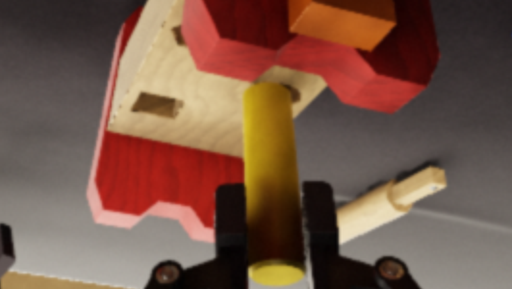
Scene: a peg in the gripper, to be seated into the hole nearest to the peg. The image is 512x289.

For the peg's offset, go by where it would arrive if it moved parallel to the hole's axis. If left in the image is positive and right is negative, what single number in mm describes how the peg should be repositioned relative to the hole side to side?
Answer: -3.2 mm

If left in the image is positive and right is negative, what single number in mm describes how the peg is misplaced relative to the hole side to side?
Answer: +3.2 mm

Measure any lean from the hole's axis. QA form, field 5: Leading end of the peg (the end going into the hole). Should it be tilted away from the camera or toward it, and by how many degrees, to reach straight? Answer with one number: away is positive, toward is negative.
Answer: -7°

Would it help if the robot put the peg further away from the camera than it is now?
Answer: Yes

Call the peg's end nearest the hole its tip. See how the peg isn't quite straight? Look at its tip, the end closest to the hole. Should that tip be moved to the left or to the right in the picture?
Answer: Right
